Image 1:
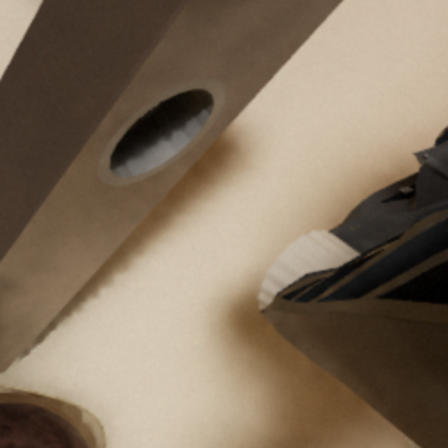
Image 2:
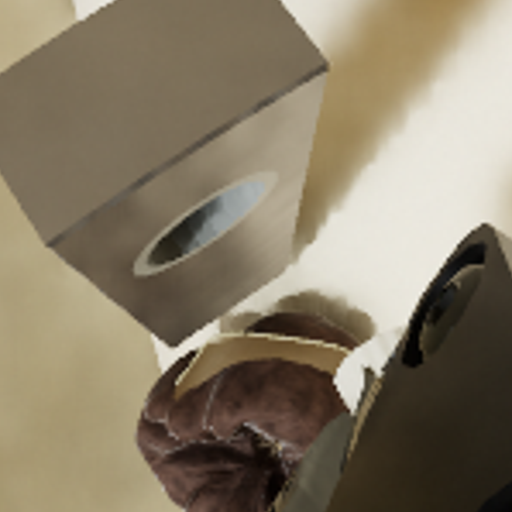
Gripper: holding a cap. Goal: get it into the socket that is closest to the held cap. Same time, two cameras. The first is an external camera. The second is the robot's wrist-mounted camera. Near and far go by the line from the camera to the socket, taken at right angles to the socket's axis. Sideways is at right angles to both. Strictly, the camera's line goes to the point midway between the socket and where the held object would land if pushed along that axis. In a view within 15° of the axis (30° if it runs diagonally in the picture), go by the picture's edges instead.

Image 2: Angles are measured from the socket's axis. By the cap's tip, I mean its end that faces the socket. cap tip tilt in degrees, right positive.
7

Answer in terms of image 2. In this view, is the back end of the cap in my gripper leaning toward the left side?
Yes

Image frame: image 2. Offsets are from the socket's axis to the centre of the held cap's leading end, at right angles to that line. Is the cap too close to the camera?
No.

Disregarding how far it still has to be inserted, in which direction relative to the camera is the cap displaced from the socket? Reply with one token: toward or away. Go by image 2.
away

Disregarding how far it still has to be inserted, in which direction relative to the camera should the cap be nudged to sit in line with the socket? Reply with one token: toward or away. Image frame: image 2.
toward

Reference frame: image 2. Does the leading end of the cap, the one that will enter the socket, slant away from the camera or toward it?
away

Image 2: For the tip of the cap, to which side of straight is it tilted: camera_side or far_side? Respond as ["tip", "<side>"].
["tip", "far_side"]

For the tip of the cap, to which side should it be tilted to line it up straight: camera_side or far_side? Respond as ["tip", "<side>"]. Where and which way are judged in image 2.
["tip", "camera_side"]

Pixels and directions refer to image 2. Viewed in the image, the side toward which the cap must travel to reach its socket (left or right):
Left

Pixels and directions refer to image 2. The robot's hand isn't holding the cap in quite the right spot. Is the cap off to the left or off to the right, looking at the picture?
It's off to the right.

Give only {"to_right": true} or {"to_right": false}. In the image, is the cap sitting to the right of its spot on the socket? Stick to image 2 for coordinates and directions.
{"to_right": true}
